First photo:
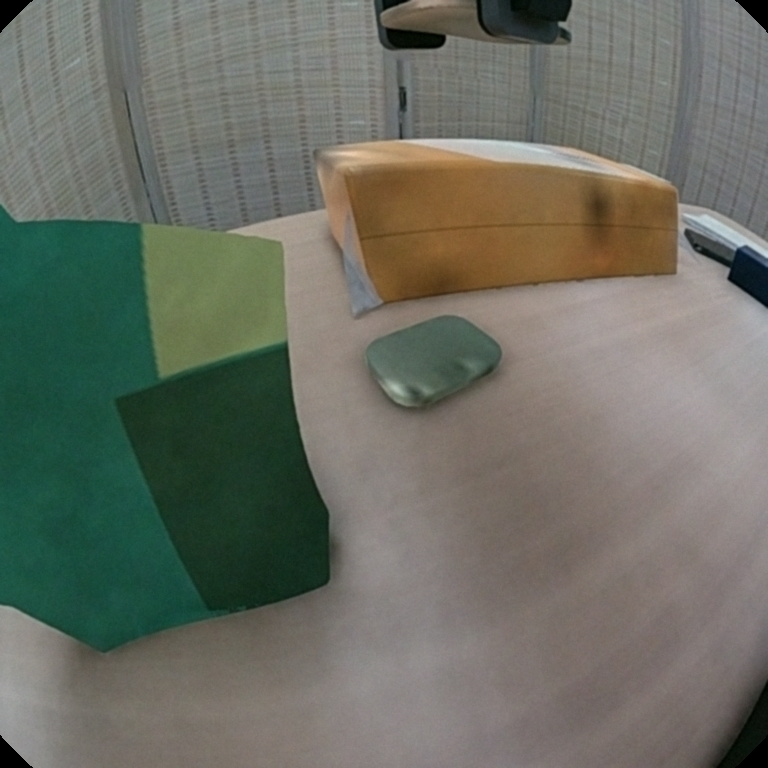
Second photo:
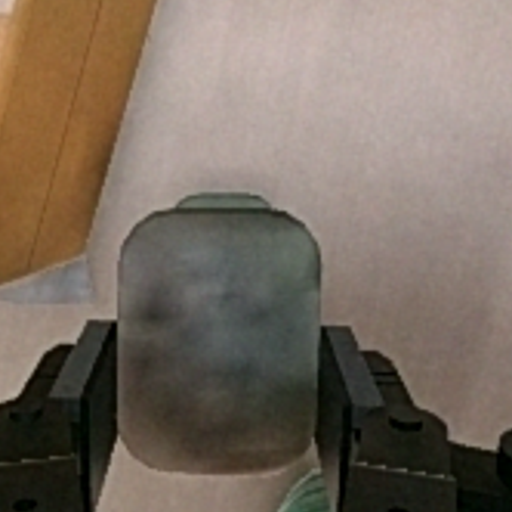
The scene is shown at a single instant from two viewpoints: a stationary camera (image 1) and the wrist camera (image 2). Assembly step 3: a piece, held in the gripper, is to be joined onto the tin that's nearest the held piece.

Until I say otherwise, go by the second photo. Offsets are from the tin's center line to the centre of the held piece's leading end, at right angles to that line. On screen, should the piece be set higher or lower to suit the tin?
lower
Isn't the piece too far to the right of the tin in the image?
Yes
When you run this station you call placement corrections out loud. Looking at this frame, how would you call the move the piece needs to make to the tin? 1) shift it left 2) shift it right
1
